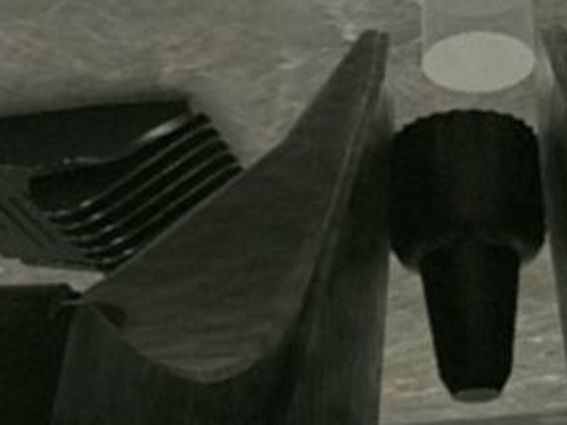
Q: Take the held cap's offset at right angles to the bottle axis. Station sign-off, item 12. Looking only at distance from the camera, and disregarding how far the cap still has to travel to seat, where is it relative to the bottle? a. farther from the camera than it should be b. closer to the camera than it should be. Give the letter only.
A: a
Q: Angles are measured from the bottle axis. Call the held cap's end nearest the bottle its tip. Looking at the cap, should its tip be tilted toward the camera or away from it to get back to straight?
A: away
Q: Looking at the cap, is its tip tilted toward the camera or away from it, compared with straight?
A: toward
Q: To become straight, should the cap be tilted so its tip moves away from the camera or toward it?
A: It should be tilted so its tip moves away from the camera.
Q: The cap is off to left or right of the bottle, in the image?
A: Left
